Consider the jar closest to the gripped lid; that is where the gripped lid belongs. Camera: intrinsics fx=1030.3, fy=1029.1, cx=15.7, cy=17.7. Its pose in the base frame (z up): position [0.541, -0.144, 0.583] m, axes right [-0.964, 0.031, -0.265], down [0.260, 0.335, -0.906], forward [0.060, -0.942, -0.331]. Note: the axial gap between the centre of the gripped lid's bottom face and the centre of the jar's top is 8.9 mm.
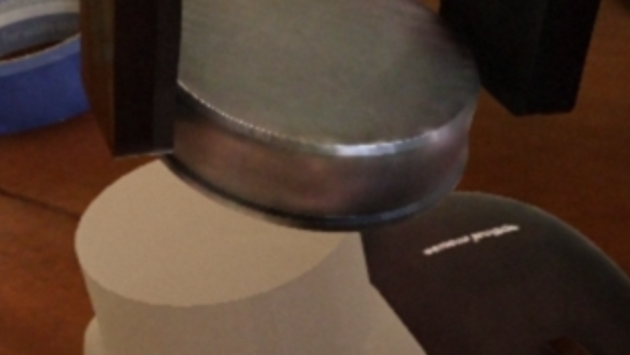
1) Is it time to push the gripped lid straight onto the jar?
No. Tilt the gripped lid's back end 17 degrees left and 12 degrees farther from the camera, pivoting on its bottom. Move the gripped lid 14.2 mm left and 6.4 mm closer to the camera. Then slide it straight on.
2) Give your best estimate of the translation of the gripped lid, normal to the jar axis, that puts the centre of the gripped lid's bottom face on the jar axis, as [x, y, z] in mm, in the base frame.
[15.0, 4.4, 0.0]
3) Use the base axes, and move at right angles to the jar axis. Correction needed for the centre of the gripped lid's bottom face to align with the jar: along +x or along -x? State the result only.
+x
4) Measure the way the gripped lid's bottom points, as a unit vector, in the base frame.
[0.26, -0.24, -0.94]
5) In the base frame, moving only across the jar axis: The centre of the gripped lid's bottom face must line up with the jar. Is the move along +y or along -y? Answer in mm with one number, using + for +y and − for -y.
4.4
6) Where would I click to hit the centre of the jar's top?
(208, 215)
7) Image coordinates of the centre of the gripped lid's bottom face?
(296, 115)
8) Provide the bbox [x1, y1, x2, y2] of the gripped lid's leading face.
[135, 25, 466, 233]
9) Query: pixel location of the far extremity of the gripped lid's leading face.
(278, 25)
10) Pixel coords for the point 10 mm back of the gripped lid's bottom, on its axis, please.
(308, 55)
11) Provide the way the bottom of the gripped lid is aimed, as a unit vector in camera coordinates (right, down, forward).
[-0.01, 0.83, 0.55]
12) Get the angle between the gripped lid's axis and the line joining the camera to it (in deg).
53
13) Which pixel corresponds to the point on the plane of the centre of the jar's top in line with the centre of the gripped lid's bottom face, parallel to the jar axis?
(307, 172)
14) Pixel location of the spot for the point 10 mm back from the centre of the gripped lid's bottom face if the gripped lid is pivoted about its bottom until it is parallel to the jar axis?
(282, 49)
